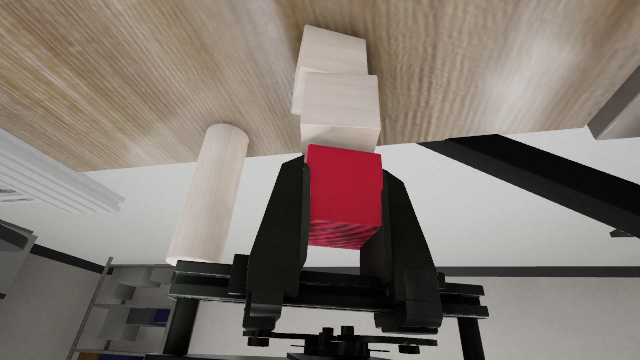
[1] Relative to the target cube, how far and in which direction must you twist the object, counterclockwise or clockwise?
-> Twist it 10° counterclockwise.
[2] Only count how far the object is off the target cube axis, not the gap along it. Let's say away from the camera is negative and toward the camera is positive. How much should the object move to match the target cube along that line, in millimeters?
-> +6 mm
